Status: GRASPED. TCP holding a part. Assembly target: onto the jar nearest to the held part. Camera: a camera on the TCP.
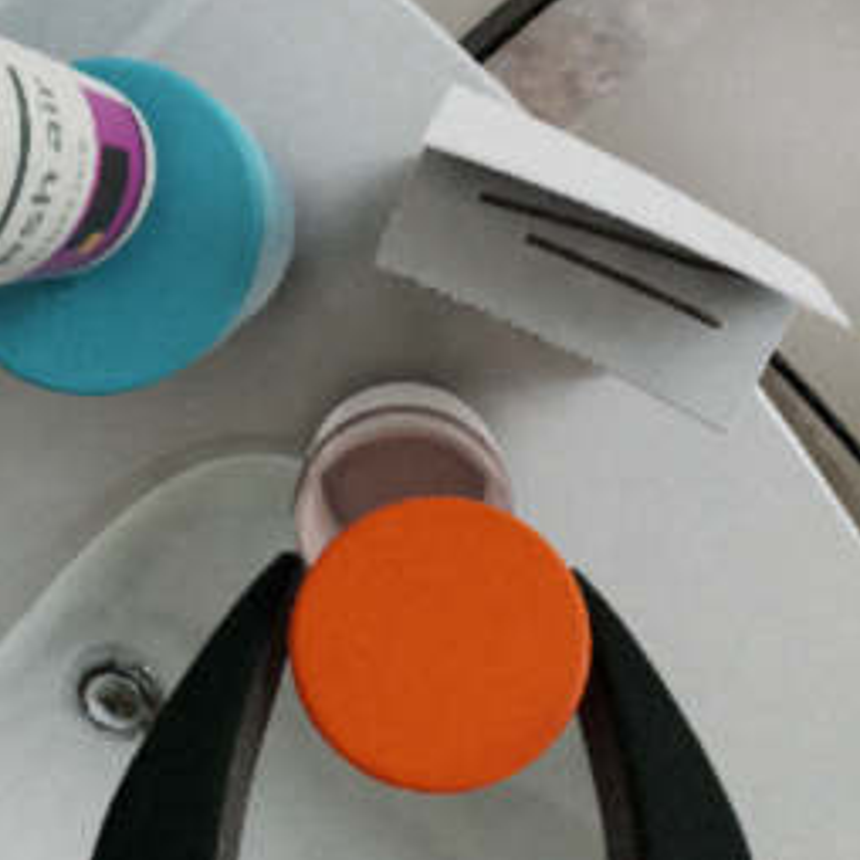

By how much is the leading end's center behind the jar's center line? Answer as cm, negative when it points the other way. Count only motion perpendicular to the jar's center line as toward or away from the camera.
1.38

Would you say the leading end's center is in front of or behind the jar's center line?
behind

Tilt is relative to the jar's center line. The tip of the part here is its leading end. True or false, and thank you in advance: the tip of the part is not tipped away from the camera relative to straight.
False

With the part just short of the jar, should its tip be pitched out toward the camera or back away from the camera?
Out toward the camera
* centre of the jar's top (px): [403, 534]
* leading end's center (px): [437, 656]
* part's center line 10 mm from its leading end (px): [439, 646]
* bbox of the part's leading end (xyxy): [300, 526, 574, 795]
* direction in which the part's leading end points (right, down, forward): [0.04, 0.21, 0.98]
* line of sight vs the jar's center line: 19°
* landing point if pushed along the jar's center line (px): [433, 589]
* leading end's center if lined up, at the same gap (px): [402, 593]
